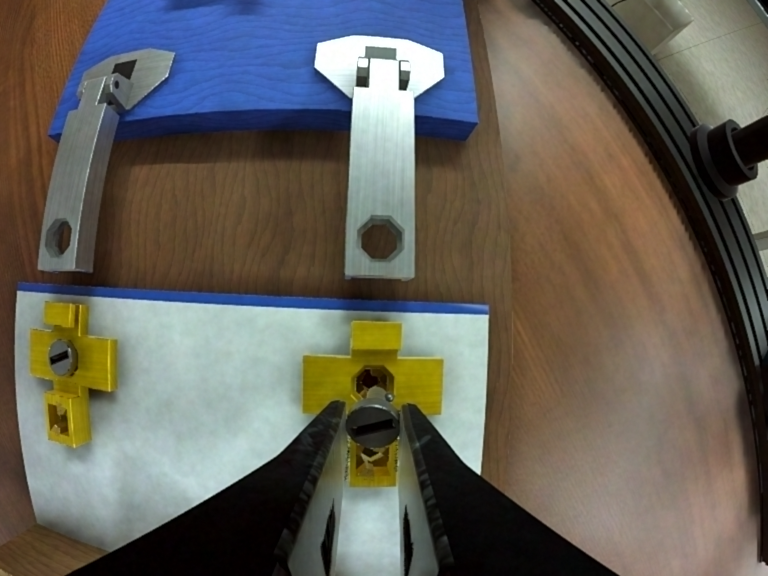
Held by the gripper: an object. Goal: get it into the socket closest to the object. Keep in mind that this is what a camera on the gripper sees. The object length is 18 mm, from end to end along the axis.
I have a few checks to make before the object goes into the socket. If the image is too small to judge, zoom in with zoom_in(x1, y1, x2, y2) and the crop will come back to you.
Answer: zoom_in(330, 350, 440, 460)
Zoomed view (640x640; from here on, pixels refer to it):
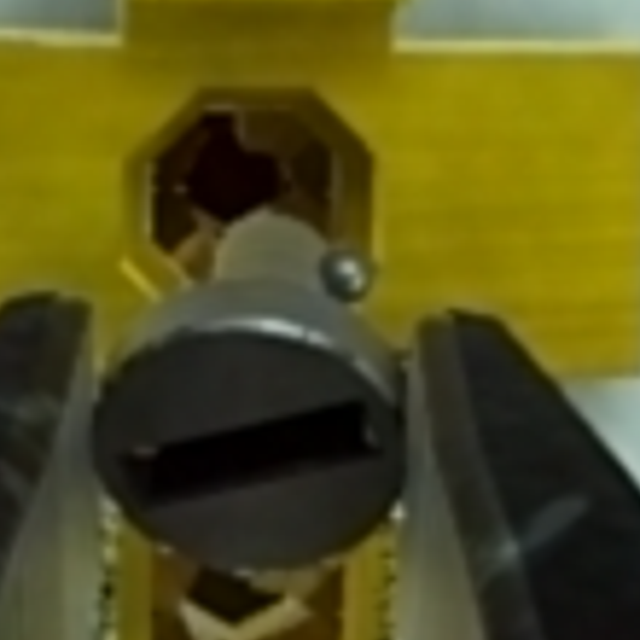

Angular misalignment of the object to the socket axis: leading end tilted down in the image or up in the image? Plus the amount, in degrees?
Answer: up, 21 degrees

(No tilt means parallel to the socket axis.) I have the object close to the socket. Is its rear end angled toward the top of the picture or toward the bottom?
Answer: Bottom

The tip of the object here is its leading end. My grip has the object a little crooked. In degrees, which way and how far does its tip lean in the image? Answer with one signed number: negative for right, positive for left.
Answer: -9°

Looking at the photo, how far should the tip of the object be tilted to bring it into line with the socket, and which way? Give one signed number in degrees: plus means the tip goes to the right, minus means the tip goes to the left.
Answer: -9°

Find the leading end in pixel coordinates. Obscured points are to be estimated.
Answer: (276, 250)

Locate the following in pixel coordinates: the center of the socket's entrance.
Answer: (253, 216)

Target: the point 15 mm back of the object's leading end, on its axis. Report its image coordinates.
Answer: (254, 414)

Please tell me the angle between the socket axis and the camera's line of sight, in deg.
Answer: 11 degrees

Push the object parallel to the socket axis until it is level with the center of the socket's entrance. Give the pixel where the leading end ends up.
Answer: (255, 214)
